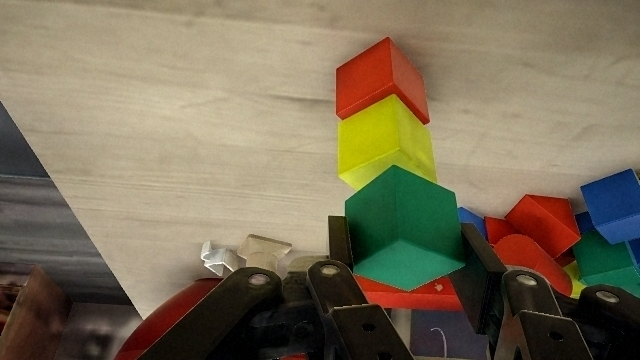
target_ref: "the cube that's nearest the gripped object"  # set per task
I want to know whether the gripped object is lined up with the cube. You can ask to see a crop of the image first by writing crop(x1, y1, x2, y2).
crop(290, 60, 550, 320)
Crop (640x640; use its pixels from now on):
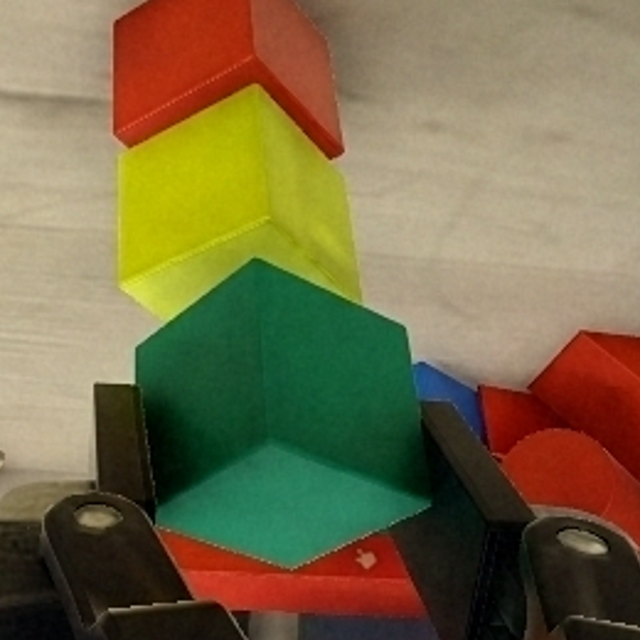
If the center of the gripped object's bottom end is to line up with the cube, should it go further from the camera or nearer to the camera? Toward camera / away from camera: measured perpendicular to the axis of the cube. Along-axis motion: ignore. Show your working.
Leading end at (267, 335), cube at (242, 299)
Gap along the axis ≈ 11.5 mm
Pushed straight on, it lands at (262, 274)
Its miss has a component of 23.0 px nearer to the camera
Scale that way ≈ 3.65 px/mm
Offset = 23.0 / 3.65 = 6.3 mm
=> further
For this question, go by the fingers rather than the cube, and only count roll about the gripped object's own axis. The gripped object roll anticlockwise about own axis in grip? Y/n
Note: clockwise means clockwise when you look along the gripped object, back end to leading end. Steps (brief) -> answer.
Across its leading end, its midline runs from (189, 302) to (339, 366)
Square in the fingers, that would run from (170, 330) to (364, 340)
So it's rolled about 31° clockwise
=> no
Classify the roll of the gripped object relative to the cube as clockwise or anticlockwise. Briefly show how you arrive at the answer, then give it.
Across its leading end, its midline runs from (189, 302) to (339, 366)
Matched to the cube, that would run from (212, 289) to (316, 377)
So it's rolled about 17° anticlockwise
=> anticlockwise
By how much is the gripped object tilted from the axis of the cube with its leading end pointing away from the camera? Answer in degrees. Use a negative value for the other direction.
0
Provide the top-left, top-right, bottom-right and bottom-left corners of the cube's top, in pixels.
(114, 287), (269, 217), (367, 310), (219, 366)
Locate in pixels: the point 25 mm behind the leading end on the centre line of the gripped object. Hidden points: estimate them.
(279, 485)
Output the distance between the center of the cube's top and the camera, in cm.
18.5 cm
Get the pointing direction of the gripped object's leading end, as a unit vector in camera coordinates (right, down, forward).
[0.03, -0.81, 0.59]
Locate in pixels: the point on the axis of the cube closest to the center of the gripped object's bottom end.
(246, 359)
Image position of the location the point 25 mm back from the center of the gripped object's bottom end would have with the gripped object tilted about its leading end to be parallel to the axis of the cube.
(280, 486)
